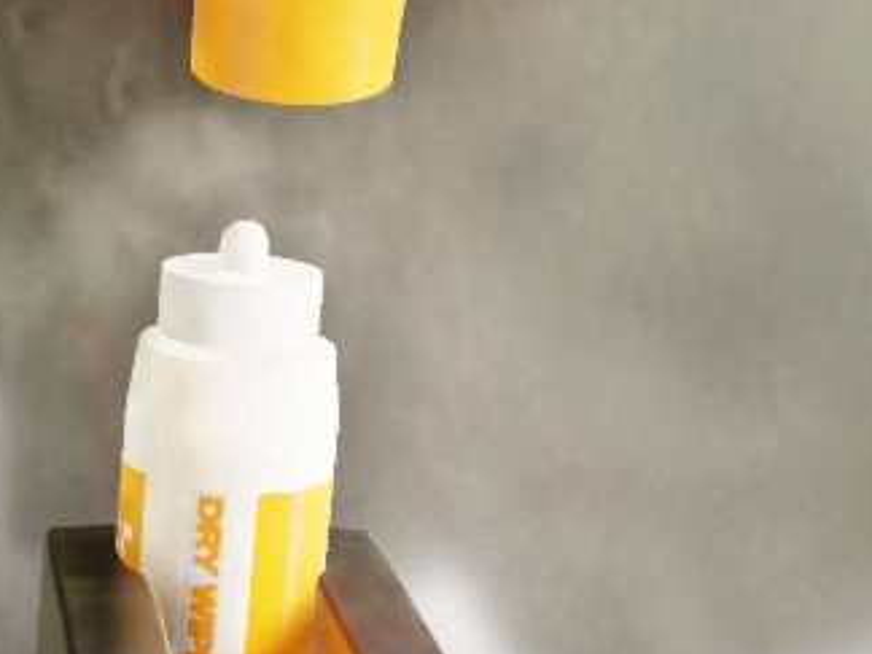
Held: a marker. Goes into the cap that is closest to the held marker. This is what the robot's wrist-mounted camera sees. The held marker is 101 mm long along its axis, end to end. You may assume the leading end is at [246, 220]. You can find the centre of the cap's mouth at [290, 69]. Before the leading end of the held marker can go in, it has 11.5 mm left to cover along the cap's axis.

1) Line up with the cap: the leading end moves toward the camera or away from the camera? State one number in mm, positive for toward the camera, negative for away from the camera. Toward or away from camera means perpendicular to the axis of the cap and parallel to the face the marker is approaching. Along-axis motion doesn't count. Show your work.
Leading end at [246, 220], cap at [290, 69]
Gap along the axis ≈ 11.5 mm
Pushed straight in, it lands at [259, 82]
Its miss has a component of 14.4 px toward the camera
Scale that way ≈ 4.34 px/mm
Offset = 14.4 / 4.34 = 3.3 mm
=> -3.3

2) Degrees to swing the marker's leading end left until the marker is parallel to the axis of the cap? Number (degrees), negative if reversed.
-1

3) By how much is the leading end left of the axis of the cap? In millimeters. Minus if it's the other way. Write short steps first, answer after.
Leading end at [246, 220], cap at [290, 69]
Gap along the axis ≈ 11.5 mm
Pushed straight in, it lands at [259, 82]
Its miss has a component of 29.7 px left
Scale that way ≈ 13.2 px/mm
Offset = 29.7 / 13.2 = 2.2 mm
=> 2.2

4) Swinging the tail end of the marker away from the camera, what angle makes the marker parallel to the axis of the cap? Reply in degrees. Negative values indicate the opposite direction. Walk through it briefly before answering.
Leading end at [246, 220]
30 mm back along its center line: [217, 574]
If it were straight, that would be at [215, 537]
The difference has a component of 44.3 px toward the camera
At about 6.41 px/mm, that's 44.3 / 6.41 = 6.9 mm
Its tail end leans asin(6.9 / 30) = 13° that way, so its leading end points away from the camera
=> 13
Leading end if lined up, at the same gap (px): [276, 206]
